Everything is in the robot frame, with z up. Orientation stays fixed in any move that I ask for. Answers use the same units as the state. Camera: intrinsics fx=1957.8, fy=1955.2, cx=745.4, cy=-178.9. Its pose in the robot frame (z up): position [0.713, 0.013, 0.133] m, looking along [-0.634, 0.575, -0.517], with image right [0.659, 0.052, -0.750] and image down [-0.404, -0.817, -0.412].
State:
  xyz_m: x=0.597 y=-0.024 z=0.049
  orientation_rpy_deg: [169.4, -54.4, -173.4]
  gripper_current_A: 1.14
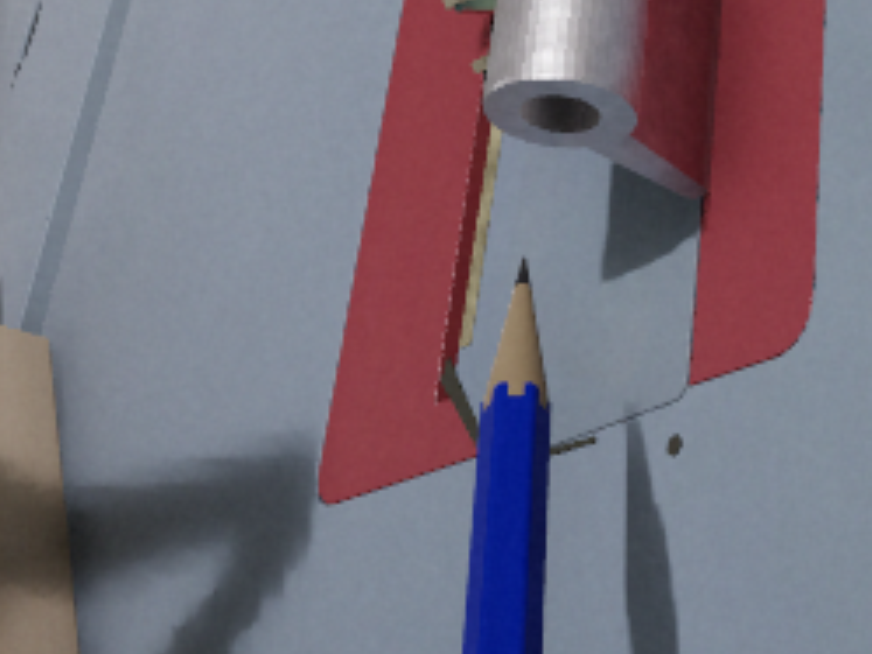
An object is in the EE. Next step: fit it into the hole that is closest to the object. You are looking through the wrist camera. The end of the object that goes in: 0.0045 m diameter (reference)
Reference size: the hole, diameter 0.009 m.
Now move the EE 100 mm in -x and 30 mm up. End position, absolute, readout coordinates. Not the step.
x=0.497 y=-0.024 z=0.079

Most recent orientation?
[169.4, -54.4, -173.4]
